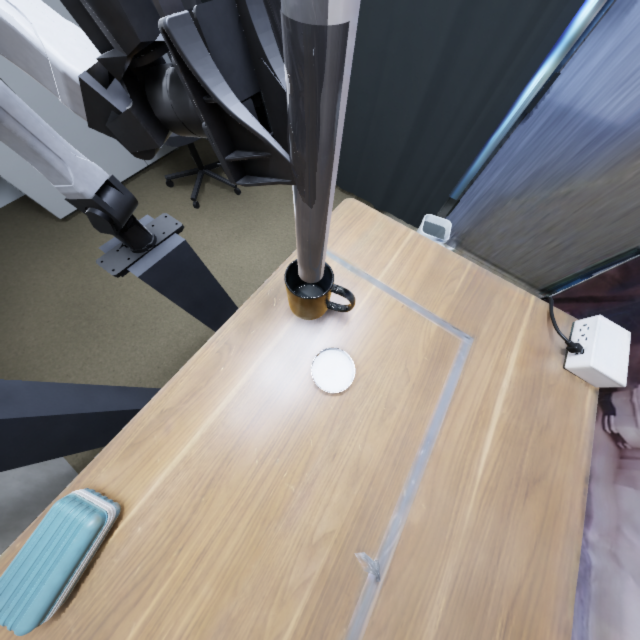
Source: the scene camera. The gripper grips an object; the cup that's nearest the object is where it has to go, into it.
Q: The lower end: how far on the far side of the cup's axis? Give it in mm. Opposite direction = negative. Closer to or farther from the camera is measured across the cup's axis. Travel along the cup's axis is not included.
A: 6.2
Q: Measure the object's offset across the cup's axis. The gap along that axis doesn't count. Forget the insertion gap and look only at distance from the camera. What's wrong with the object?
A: Too far from the camera.
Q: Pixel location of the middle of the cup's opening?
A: (309, 276)
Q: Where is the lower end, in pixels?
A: (311, 272)
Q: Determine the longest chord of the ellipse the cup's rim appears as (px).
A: 47
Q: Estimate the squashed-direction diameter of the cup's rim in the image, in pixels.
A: 39
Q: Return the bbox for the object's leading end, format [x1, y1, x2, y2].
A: [298, 262, 323, 283]
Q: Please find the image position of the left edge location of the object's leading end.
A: (298, 272)
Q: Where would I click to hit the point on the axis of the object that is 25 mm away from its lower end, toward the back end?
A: (311, 264)
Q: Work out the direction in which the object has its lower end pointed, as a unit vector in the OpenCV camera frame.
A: [-0.06, 0.36, 0.93]
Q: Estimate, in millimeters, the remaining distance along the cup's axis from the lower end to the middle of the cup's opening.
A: Unclear at this size: probably 0 to 27 mm. A closer look would help.
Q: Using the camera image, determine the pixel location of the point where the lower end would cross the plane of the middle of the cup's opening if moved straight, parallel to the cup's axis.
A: (311, 273)
